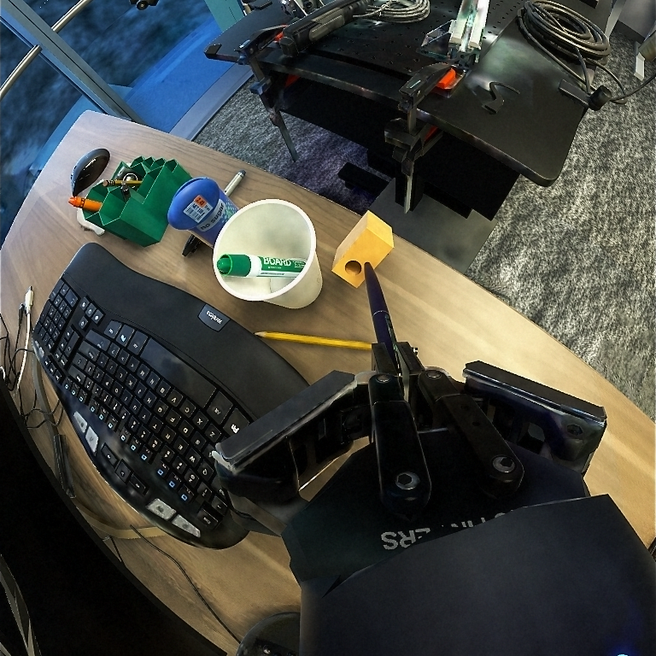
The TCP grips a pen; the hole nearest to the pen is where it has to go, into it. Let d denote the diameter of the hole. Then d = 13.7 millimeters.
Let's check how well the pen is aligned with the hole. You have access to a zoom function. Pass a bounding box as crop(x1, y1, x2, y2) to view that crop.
crop(320, 220, 420, 320)
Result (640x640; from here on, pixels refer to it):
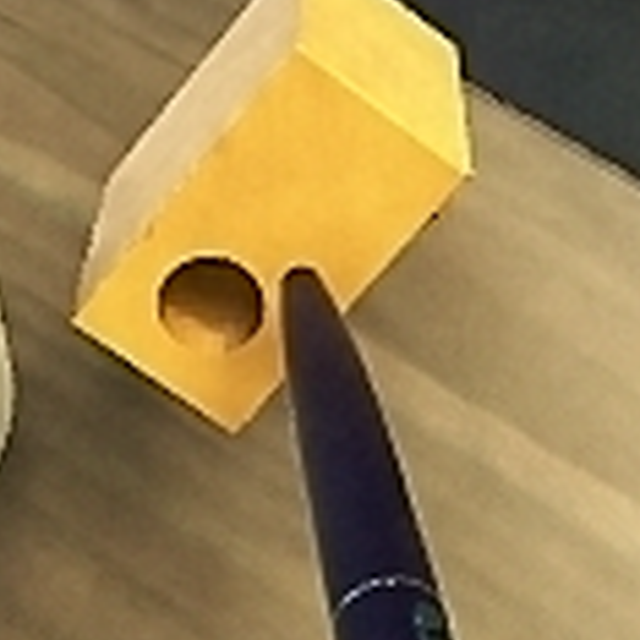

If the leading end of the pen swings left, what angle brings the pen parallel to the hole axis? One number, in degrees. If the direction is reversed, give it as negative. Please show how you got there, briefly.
Leading end at (301, 284)
50 mm back along its center line: (359, 505)
If it were straight, that would be at (286, 496)
The difference has a component of 73.9 px right
At about 9.93 px/mm, that's 73.9 / 9.93 = 7.4 mm
Its rear end leans asin(7.4 / 50) = 9° that way, so its leading end points left
Answer: -9

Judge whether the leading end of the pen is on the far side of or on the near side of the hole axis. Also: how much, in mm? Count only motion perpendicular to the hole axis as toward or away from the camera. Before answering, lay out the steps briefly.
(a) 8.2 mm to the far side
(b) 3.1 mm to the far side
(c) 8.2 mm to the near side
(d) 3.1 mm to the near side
Leading end at (301, 284), hole at (210, 305)
Gap along the axis ≈ 8.1 mm
Pushed straight in, it lands at (303, 257)
Its miss has a component of 59.2 px to the near side
Scale that way ≈ 7.19 px/mm
Offset = 59.2 / 7.19 = 8.2 mm
Answer: c
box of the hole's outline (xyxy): [156, 256, 265, 353]
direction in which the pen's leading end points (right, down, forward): [-0.02, -0.61, 0.80]
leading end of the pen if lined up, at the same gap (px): (206, 334)
